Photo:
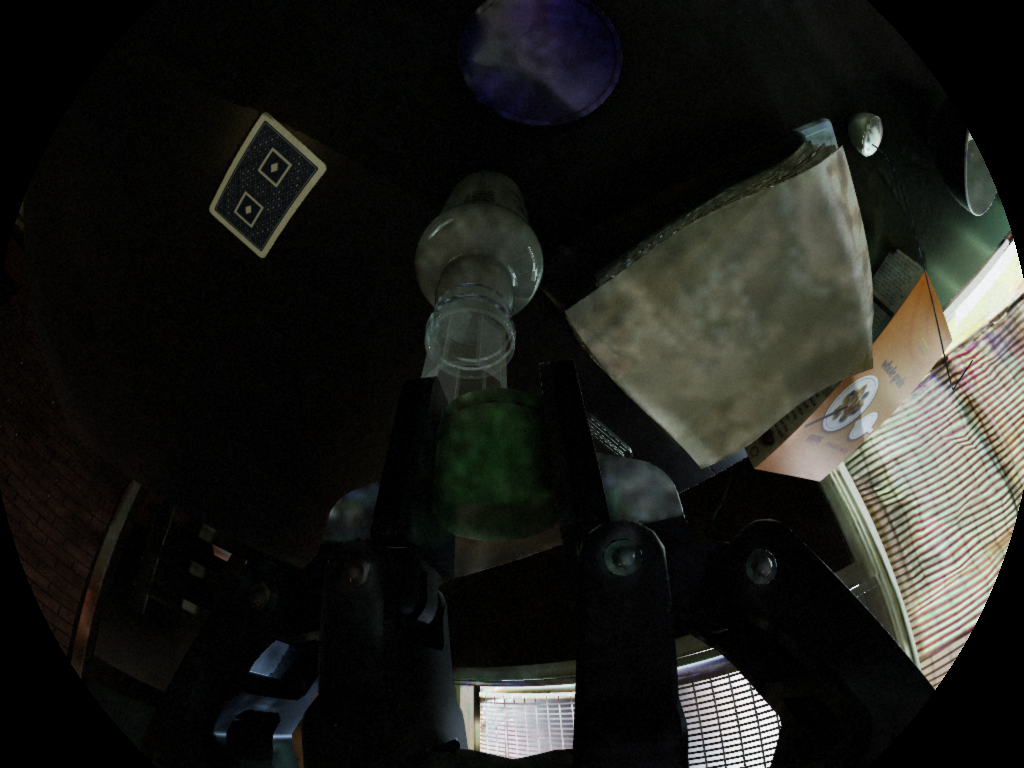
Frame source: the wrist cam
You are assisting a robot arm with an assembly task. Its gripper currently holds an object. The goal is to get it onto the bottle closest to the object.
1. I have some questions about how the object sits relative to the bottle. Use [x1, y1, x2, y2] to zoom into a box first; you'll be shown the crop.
[350, 320, 600, 570]
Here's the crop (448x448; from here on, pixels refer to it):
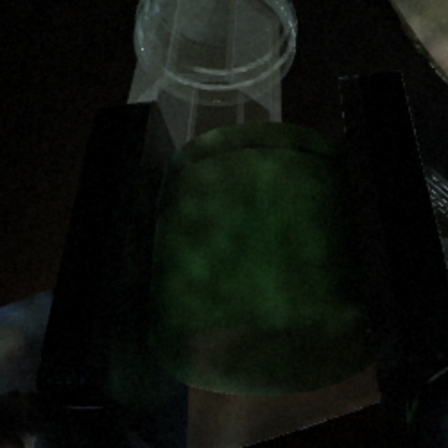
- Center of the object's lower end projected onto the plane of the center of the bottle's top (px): [262, 152]
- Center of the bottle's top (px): [205, 132]
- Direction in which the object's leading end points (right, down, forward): [-0.04, -0.73, 0.68]
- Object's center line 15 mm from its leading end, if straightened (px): [262, 293]
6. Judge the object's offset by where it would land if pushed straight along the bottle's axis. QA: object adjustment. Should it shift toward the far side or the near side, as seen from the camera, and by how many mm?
Near side, 3.2 mm
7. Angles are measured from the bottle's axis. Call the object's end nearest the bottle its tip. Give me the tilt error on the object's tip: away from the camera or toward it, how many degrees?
Toward the camera, 3°
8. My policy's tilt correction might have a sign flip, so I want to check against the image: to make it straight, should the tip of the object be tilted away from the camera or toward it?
The tip should be tilted away from the camera.
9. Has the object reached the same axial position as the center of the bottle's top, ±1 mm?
No
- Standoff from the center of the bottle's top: 6.2 mm
